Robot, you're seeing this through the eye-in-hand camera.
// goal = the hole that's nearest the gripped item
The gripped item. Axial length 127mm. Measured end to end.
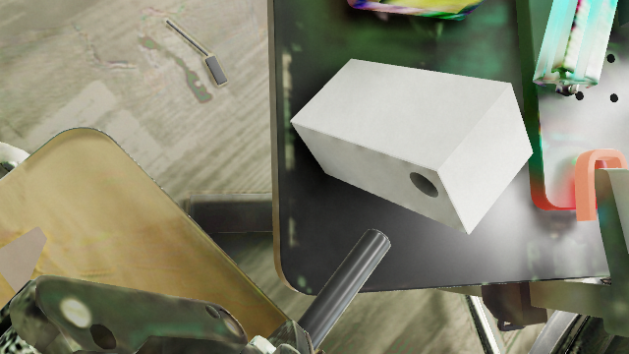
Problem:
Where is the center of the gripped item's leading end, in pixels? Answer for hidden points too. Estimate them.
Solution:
[380, 236]
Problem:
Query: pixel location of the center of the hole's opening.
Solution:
[423, 184]
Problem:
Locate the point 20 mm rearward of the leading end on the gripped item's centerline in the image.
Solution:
[349, 277]
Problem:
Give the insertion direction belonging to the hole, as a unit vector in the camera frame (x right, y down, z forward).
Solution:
[0.65, -0.71, 0.27]
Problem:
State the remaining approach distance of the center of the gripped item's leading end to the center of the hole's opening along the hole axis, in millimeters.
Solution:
29.4 mm
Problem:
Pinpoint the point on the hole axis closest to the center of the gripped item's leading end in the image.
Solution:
[377, 239]
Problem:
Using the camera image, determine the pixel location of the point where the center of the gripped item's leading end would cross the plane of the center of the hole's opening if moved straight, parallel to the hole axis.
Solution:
[427, 179]
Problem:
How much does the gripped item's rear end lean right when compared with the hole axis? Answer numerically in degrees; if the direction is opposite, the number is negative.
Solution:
3
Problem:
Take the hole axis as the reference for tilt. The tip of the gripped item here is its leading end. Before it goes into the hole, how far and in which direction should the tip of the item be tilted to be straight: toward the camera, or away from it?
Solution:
8° toward the camera
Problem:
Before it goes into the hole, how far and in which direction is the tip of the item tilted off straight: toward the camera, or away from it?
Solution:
8° away from the camera
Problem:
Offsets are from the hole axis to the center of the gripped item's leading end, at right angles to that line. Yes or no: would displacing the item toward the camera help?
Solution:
No
